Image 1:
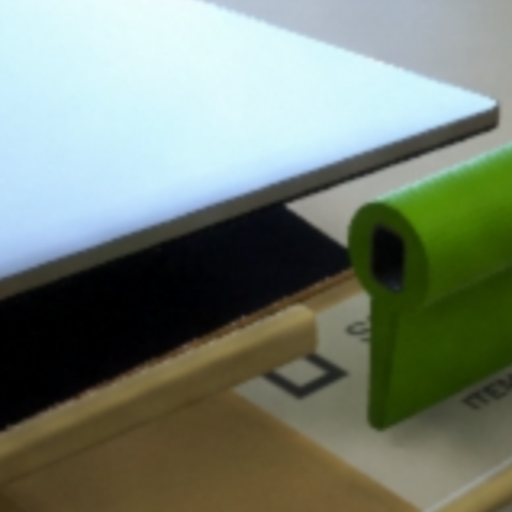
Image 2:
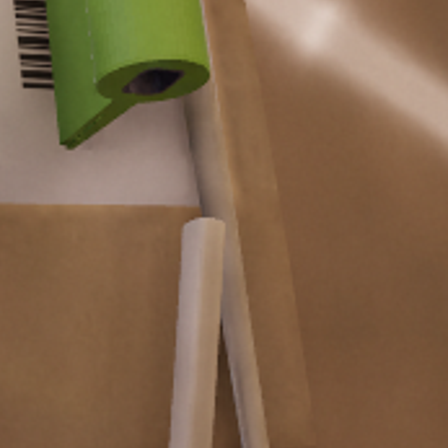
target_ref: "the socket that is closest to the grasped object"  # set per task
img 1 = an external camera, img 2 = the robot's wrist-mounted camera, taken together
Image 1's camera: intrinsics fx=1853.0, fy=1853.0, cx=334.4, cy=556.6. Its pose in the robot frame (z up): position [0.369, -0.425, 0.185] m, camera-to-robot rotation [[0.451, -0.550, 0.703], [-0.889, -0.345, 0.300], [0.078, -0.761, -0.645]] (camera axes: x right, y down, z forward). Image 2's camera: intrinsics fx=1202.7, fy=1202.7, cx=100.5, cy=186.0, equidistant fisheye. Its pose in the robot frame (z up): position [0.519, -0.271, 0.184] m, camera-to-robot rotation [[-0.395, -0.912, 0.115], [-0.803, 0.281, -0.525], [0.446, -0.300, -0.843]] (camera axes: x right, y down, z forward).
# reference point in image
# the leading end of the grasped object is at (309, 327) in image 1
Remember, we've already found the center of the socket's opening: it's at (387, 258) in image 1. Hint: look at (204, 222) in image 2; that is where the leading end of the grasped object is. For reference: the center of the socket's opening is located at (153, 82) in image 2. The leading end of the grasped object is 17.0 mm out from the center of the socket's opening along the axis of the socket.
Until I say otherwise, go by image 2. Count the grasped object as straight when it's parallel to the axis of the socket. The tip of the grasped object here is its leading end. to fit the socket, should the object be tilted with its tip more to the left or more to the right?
left

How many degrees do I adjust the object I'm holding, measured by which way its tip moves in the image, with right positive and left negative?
-10°

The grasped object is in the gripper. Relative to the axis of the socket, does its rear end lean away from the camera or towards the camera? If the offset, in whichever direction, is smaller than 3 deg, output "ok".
ok

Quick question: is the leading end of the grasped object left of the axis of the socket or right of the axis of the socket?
Right

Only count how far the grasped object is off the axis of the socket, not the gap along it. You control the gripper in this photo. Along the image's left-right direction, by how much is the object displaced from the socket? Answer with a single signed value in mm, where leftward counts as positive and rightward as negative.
-3.8 mm

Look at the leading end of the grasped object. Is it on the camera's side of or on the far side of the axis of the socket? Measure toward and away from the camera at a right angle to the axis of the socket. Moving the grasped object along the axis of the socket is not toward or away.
Far side

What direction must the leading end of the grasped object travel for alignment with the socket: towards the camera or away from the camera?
Towards
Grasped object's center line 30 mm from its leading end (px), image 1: (73, 427)
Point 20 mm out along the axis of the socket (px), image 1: (261, 314)
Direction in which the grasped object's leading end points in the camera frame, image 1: [0.82, -0.40, 0.41]
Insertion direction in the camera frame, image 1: [0.72, -0.40, 0.56]
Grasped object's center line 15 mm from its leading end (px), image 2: (196, 350)
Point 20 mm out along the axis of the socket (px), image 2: (173, 246)
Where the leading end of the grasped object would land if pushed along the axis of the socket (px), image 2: (185, 86)
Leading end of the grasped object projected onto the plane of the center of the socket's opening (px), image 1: (416, 278)
